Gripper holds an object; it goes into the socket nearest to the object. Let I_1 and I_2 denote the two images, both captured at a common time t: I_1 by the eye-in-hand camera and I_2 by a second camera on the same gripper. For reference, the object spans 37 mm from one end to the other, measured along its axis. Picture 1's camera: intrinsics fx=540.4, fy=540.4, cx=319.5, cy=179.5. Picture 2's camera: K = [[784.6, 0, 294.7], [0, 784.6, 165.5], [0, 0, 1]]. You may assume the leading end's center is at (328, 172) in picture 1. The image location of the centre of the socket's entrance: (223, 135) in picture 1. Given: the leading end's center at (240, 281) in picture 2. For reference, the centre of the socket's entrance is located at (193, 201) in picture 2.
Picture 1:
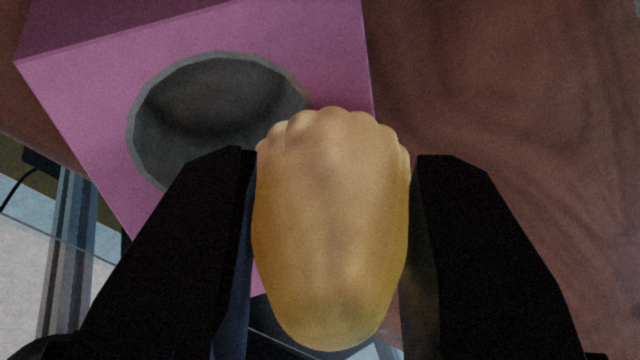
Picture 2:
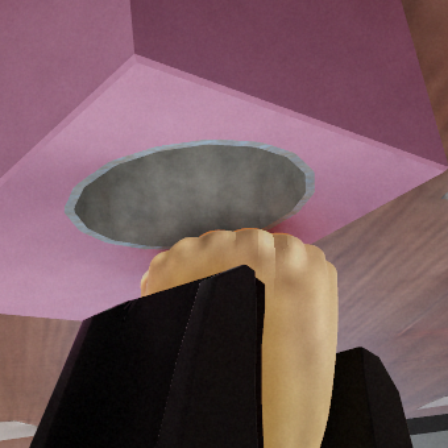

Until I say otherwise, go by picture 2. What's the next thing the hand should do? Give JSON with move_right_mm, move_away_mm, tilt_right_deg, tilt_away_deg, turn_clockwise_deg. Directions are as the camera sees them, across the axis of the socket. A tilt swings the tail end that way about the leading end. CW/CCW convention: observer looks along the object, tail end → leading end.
{"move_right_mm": -5.4, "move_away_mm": -19.8, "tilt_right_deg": 6, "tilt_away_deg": 14, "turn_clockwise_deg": 0}

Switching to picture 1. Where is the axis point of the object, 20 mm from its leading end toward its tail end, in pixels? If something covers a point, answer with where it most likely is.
(328, 247)

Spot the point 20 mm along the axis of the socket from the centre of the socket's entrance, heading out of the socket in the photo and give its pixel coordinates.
(237, 211)

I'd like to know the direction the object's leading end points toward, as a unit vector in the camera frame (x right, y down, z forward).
[0.01, -0.63, 0.77]

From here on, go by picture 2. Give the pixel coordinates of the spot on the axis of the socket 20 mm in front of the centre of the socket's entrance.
(209, 338)

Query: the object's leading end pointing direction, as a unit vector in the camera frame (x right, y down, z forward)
[-0.06, -0.75, 0.66]

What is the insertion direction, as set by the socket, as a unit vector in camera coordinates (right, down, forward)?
[-0.16, -0.88, 0.45]

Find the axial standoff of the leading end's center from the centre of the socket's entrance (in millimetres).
6

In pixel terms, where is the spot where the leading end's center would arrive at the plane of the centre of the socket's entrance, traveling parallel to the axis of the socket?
(235, 248)

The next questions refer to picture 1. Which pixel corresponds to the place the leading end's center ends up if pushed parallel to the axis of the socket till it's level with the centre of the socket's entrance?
(321, 153)
